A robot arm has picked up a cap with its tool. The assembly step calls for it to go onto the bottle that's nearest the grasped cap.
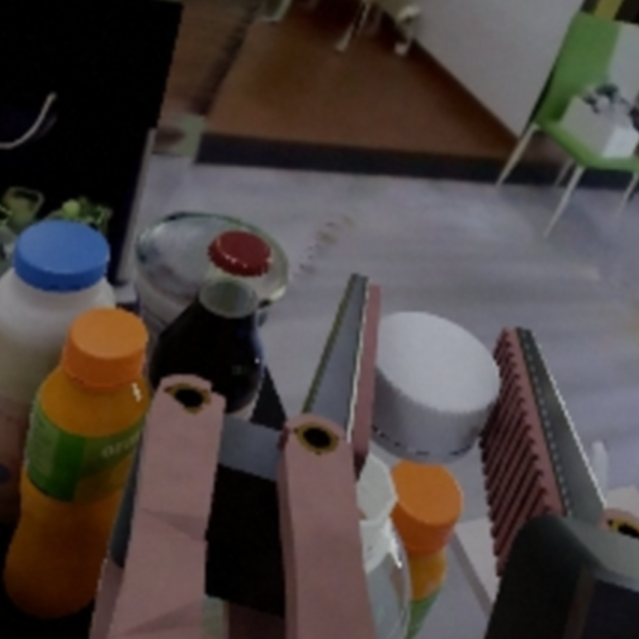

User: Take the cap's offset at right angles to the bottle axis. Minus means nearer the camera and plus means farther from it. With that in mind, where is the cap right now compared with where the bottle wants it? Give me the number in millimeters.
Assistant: -5.3 mm

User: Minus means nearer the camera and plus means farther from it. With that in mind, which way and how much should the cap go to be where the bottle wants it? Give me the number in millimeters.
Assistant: +5.3 mm

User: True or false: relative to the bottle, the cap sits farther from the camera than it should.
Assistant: False

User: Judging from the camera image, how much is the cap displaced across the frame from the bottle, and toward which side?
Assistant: 5.8 mm toward the right

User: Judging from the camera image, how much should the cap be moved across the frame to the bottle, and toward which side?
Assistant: 5.8 mm toward the left
